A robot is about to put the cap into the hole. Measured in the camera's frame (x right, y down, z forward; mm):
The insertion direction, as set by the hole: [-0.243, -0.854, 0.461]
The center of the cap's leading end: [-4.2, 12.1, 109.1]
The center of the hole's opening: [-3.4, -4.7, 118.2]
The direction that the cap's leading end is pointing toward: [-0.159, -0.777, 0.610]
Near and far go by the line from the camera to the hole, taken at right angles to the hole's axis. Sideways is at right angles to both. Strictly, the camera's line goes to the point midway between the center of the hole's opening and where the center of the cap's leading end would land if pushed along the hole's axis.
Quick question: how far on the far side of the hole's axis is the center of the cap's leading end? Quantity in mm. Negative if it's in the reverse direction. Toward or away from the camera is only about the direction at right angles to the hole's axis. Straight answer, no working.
-0.5
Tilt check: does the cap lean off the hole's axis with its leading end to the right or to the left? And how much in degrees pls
Right, 4°
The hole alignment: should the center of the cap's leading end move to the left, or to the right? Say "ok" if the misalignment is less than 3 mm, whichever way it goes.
Right
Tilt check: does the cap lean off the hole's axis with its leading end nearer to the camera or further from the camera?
Further
